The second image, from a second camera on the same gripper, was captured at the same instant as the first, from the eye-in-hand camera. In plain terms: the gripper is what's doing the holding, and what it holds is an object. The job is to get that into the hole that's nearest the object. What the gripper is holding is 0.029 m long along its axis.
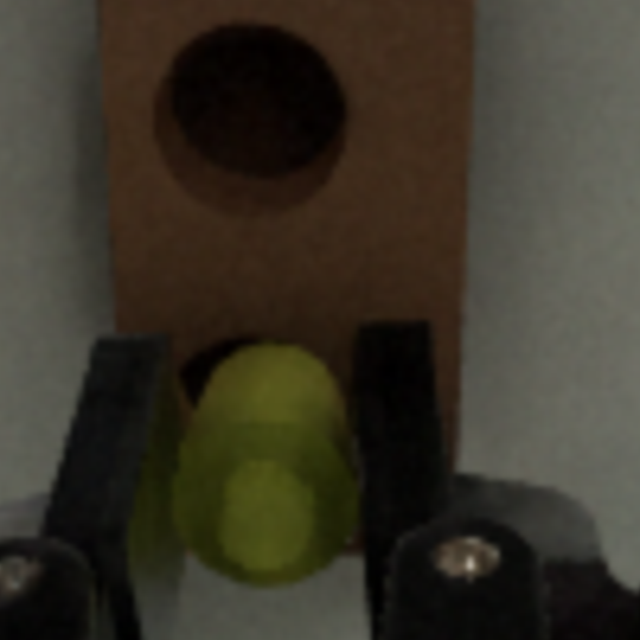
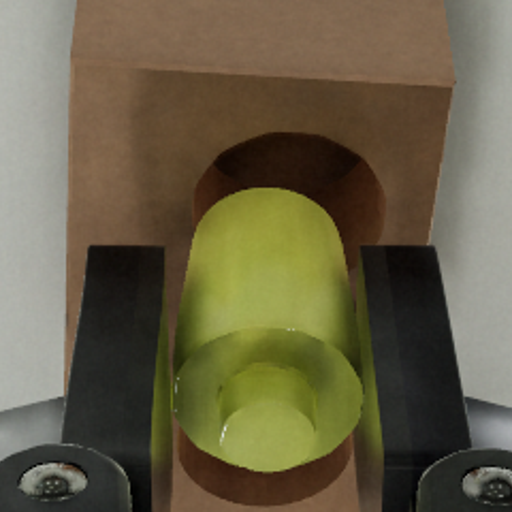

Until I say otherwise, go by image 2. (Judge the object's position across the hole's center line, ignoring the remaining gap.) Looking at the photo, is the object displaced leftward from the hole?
Yes
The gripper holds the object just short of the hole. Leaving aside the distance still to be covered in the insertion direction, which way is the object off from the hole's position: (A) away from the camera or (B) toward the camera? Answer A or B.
A
